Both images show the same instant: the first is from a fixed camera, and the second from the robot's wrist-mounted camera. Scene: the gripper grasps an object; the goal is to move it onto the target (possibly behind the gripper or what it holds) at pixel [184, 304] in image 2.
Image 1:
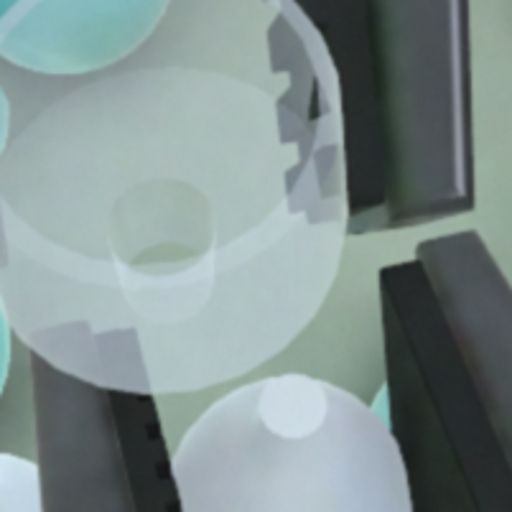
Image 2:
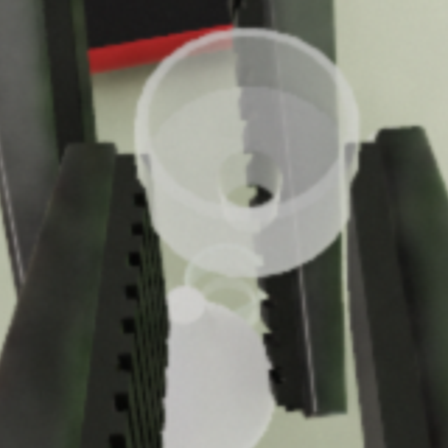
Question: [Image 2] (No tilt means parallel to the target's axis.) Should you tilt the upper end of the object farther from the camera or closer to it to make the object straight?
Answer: farther
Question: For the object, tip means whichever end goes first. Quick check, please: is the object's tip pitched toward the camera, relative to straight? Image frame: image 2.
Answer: No
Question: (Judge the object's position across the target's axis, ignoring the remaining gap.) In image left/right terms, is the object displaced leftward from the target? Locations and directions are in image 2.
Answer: No
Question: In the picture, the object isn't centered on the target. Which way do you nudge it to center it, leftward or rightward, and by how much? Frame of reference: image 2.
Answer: Leftward, 7 mm
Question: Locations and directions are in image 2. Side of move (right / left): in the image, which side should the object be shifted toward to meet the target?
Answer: Left
